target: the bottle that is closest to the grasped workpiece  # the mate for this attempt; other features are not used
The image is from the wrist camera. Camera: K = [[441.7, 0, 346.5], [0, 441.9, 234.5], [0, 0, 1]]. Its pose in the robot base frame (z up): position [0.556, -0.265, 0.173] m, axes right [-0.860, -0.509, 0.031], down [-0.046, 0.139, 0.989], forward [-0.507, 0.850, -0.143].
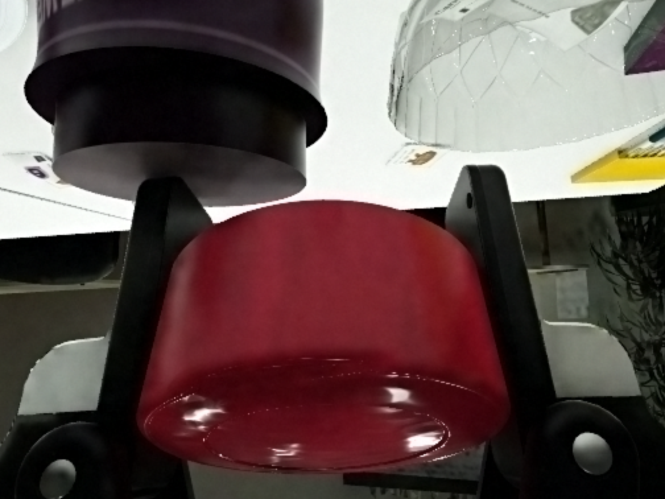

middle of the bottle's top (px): (190, 183)
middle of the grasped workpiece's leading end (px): (326, 300)
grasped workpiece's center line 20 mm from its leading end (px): (327, 426)
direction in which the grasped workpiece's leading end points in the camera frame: [-0.04, -0.78, 0.63]
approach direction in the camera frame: [-0.03, -0.99, 0.14]
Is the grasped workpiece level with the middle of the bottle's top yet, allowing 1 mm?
no
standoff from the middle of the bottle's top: 22 mm
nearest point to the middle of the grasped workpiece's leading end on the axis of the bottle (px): (188, 304)
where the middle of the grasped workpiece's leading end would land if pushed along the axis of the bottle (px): (323, 173)
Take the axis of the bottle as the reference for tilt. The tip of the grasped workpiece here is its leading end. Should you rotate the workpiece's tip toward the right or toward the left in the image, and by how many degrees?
Toward the left, 5°
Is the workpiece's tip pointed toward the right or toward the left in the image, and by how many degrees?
Toward the right, 5°
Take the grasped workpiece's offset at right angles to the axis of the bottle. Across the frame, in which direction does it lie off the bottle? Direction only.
right
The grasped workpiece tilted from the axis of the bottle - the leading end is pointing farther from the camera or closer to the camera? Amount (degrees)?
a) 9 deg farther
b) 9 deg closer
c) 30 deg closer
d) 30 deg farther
d
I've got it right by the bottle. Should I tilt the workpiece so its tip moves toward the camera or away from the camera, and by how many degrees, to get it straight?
Tip toward the camera, 30°
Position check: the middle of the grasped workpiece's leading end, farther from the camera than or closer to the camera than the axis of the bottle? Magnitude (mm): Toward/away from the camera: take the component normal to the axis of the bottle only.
closer, 8 mm
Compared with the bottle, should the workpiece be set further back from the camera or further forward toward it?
Further back
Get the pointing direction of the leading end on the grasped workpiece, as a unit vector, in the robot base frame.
[-0.25, 0.44, -0.86]
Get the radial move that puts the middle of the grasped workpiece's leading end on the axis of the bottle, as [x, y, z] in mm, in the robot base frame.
[19.2, 15.3, 0.0]
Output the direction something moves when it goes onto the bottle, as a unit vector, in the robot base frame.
[0.00, 0.00, -1.00]
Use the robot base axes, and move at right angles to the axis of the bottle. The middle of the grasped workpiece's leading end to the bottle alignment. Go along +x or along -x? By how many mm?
+x, 19 mm
